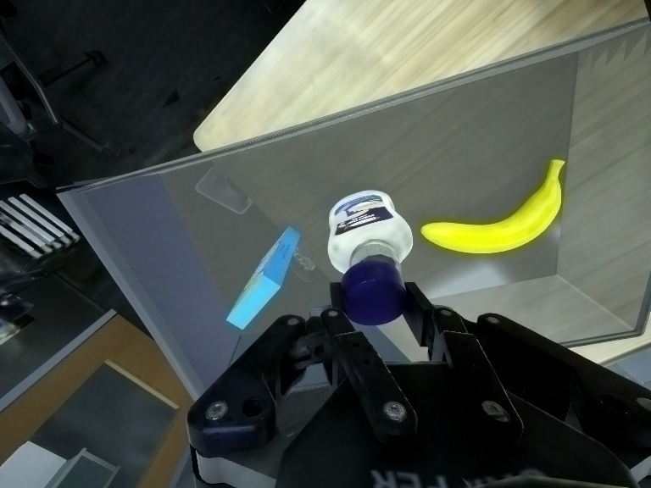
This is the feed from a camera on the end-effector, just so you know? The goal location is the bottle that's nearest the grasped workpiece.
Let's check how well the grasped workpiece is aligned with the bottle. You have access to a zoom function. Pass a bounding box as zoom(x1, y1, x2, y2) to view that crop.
zoom(290, 210, 420, 340)
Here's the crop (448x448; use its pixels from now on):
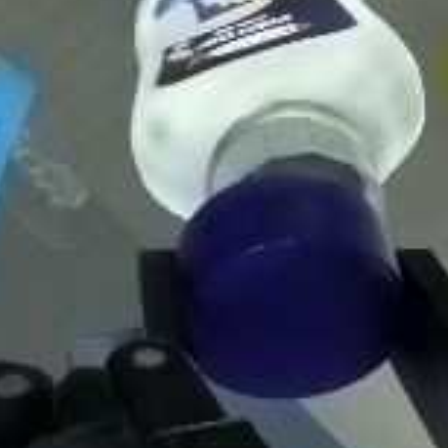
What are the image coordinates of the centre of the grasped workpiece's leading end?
(278, 256)
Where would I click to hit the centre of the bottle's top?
(300, 222)
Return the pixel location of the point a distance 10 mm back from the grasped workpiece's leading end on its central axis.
(286, 295)
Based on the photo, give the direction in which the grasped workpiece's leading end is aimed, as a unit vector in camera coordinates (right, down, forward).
[-0.01, -0.58, 0.81]
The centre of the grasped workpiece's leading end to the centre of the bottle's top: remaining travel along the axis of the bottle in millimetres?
21.8 mm
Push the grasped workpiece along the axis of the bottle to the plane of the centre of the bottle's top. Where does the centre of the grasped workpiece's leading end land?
(265, 198)
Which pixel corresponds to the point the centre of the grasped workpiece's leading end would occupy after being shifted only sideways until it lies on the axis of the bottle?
(317, 282)
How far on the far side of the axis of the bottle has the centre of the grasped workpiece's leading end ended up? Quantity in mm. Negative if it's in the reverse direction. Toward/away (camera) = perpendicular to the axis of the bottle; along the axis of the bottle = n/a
-7.6
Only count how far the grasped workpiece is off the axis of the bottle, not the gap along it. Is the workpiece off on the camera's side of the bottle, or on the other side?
the camera's side
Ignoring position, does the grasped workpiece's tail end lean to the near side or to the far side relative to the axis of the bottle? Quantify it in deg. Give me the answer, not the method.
11 degrees to the far side
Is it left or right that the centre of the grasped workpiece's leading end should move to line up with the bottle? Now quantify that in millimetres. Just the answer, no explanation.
6.0 mm right
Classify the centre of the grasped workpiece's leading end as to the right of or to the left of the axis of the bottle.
Left
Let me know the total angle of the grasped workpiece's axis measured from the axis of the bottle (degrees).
11
